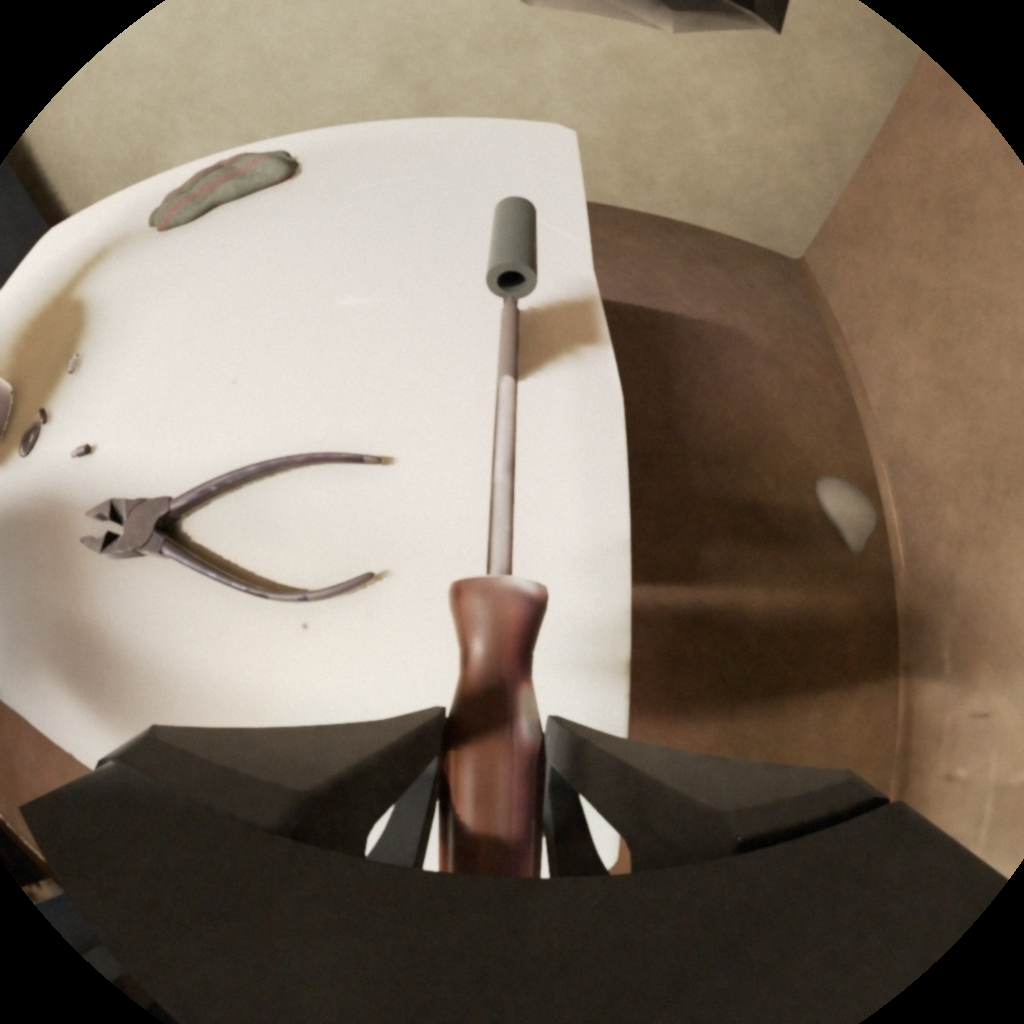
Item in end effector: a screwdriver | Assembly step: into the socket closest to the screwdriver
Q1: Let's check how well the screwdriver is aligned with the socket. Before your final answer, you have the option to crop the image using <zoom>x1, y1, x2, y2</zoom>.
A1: <zoom>440, 260, 570, 390</zoom>
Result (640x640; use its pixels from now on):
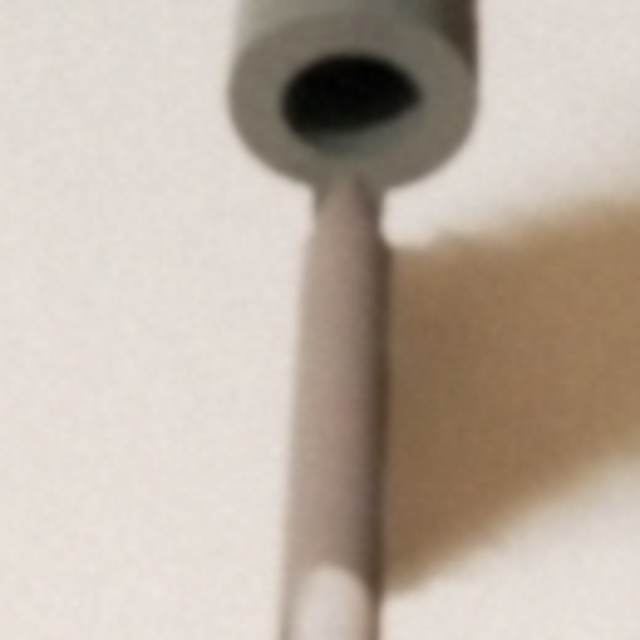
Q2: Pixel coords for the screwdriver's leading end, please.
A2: (350, 182)
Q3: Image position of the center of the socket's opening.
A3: (352, 106)
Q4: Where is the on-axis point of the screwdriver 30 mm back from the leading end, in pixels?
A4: (335, 487)
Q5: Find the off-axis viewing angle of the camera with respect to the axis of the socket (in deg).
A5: 40°
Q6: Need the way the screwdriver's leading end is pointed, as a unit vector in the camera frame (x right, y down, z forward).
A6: [0.03, -0.93, 0.36]
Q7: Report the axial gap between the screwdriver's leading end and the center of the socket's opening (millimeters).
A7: 4.1 mm
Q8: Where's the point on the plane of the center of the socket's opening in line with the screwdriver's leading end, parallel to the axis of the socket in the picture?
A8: (351, 145)
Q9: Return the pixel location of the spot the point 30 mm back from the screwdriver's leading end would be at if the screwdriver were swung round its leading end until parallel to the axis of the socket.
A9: (334, 497)
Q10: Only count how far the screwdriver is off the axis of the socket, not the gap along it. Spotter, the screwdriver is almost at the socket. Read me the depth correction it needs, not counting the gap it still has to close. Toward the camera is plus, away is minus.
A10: +3.7 mm
